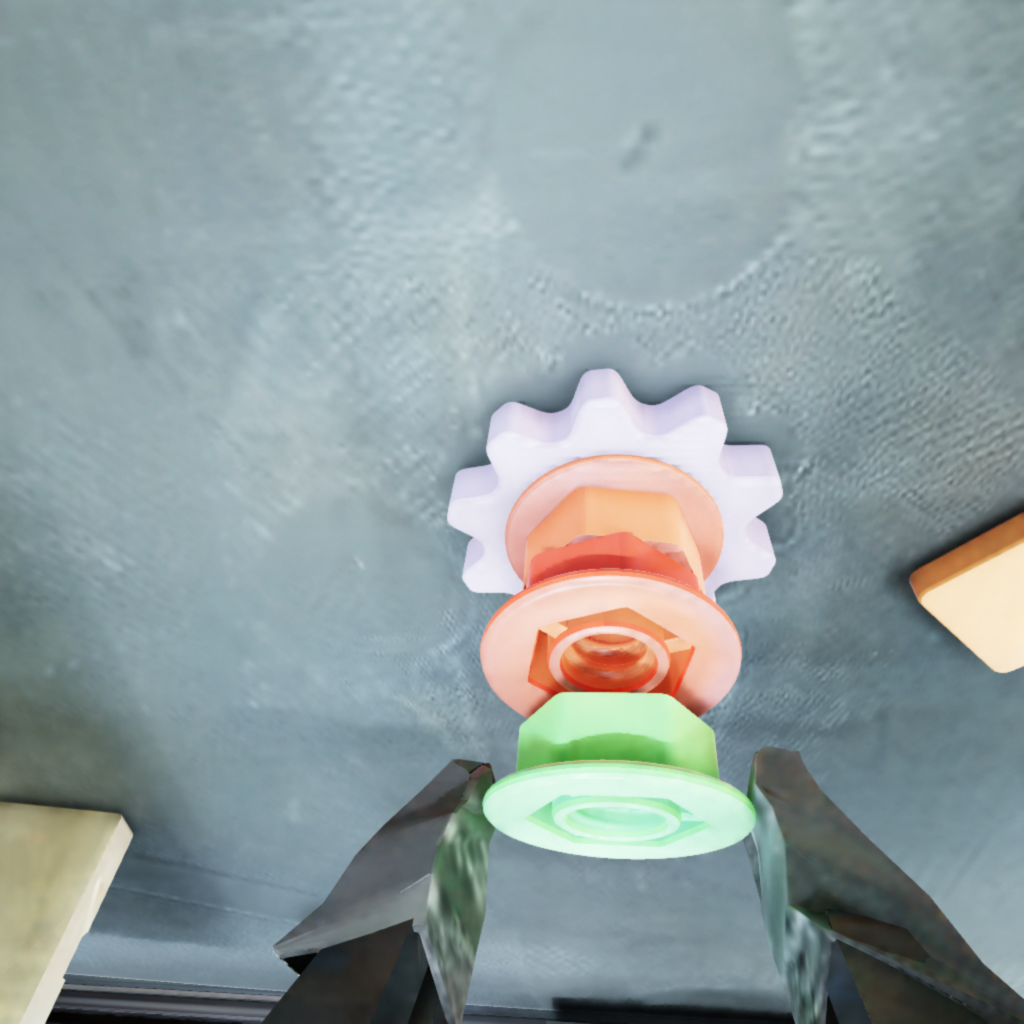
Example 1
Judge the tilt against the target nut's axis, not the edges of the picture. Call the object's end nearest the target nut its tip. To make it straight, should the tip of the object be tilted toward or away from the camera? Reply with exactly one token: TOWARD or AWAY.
AWAY

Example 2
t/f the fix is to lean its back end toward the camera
true

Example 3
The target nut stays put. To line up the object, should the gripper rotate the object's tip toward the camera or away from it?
Rotate the tip 10° away from the camera.

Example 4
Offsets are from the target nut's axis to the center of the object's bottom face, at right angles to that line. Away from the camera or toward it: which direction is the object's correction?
Toward the camera.

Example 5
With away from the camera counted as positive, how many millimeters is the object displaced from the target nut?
9.2 mm
